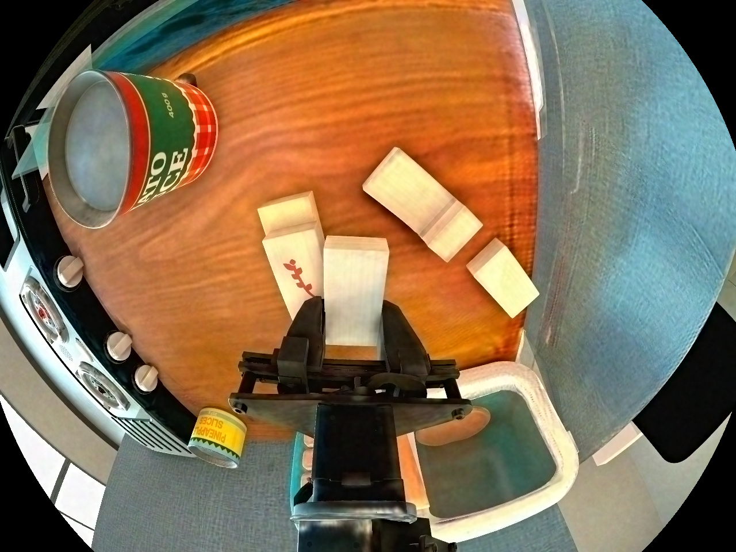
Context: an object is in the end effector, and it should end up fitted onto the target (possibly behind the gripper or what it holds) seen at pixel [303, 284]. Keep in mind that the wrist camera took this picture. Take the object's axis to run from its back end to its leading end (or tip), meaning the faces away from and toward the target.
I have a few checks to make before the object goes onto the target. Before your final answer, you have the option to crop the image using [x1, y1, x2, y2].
[190, 150, 440, 400]
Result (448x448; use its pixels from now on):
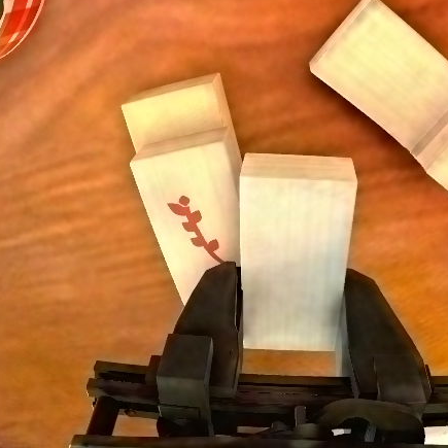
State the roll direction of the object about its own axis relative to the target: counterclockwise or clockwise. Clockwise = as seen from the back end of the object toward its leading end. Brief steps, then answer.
Across its leading end, its midline runs from (245, 244) to (341, 248)
Matched to the target, that would run from (246, 254) to (341, 239)
So it's rolled about 14° clockwise
So: clockwise
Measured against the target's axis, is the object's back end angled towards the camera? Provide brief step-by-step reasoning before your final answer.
Leading end at (293, 246)
10 mm back along its center line: (293, 266)
If it were straight, that would be at (293, 265)
The difference has a component of 1.2 px away from the camera
At about 2.89 px/mm, that's 1.2 / 2.89 = 0.4 mm
Its back end leans asin(0.4 / 10) = 2° that way, so its leading end points towards the camera
So: no
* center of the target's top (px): (203, 241)
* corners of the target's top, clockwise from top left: (127, 162), (225, 140), (272, 308), (189, 321)
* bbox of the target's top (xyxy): [127, 140, 272, 321]
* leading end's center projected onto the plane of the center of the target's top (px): (293, 242)
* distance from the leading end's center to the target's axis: 27.8 mm
